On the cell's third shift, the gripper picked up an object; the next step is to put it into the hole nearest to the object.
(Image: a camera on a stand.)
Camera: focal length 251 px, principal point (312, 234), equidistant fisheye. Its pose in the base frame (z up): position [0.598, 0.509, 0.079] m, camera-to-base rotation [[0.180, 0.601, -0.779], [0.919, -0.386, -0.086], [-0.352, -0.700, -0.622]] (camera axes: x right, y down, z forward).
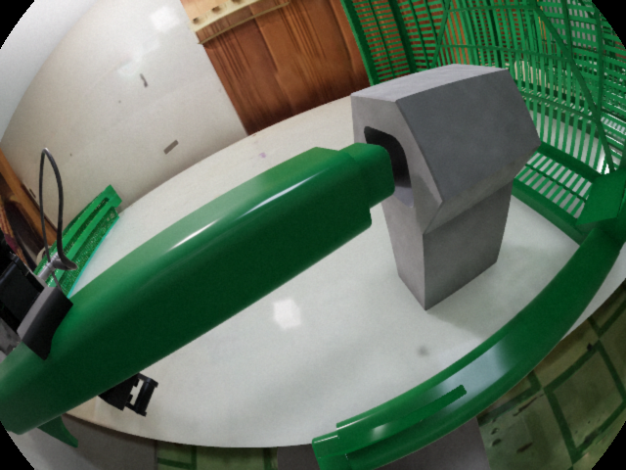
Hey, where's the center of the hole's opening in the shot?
(388, 165)
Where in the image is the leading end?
(375, 167)
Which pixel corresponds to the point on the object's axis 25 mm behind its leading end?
(308, 204)
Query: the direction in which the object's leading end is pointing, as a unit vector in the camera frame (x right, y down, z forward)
[0.82, -0.51, 0.27]
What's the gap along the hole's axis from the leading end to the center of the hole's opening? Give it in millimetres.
7 mm
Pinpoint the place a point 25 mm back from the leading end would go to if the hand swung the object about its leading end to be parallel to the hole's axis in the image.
(302, 202)
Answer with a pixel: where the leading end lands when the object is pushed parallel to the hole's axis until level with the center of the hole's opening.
(392, 159)
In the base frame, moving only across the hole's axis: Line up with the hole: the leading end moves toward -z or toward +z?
-z
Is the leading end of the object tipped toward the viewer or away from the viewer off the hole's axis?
Away
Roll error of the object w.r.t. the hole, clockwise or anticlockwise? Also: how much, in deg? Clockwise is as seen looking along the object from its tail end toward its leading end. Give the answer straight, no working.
Anticlockwise, 2 deg
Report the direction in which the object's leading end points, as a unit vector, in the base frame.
[-0.37, 0.92, -0.10]
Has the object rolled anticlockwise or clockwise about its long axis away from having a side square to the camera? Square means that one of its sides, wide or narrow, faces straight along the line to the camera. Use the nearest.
Clockwise
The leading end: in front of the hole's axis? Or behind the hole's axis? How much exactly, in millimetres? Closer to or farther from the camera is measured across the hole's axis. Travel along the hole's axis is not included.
In front, 6 mm
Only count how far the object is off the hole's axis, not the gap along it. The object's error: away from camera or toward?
Toward the camera.
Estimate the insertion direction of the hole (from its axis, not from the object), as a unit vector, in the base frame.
[-0.11, 0.99, 0.00]
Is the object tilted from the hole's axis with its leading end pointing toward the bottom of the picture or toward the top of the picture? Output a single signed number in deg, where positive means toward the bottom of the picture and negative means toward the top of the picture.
-3
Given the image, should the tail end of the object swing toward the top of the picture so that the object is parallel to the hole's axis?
Yes
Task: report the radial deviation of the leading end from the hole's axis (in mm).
6 mm
